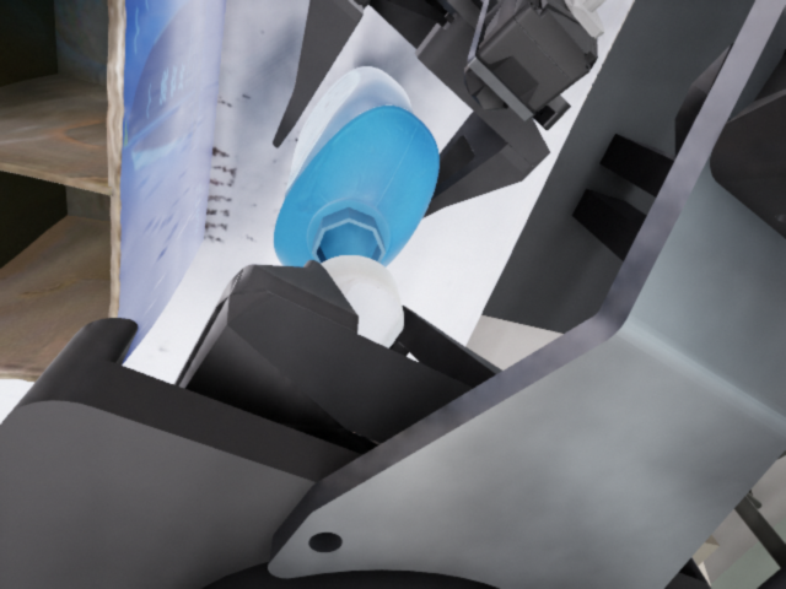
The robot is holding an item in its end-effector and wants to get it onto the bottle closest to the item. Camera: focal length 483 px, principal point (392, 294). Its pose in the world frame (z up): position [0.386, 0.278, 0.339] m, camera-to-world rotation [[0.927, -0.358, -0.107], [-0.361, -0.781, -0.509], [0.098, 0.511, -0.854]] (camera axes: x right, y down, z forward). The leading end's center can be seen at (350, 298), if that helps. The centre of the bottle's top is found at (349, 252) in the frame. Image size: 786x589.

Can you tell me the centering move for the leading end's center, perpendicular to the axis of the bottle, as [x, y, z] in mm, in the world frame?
[2.0, 4.3, 0.0]
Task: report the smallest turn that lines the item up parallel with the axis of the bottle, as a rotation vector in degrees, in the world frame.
[1, 1, 0]
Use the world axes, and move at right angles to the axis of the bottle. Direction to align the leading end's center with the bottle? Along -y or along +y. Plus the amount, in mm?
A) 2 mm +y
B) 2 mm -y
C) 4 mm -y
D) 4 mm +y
D
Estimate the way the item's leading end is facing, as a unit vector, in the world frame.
[0.01, -0.01, -1.00]
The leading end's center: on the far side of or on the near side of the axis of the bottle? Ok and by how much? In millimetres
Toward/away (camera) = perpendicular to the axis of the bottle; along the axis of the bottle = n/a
5 mm to the far side
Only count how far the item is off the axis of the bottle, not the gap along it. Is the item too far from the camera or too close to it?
Too far from the camera, by 5 mm.
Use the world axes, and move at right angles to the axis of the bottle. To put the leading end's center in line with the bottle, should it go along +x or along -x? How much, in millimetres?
2 mm +x
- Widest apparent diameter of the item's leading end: 97 px
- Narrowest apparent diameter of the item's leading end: 83 px
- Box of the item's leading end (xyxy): [301, 255, 398, 338]
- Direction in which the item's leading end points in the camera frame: [-0.09, -0.50, 0.86]
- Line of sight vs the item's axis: 30.8°
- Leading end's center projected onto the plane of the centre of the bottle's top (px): (348, 264)
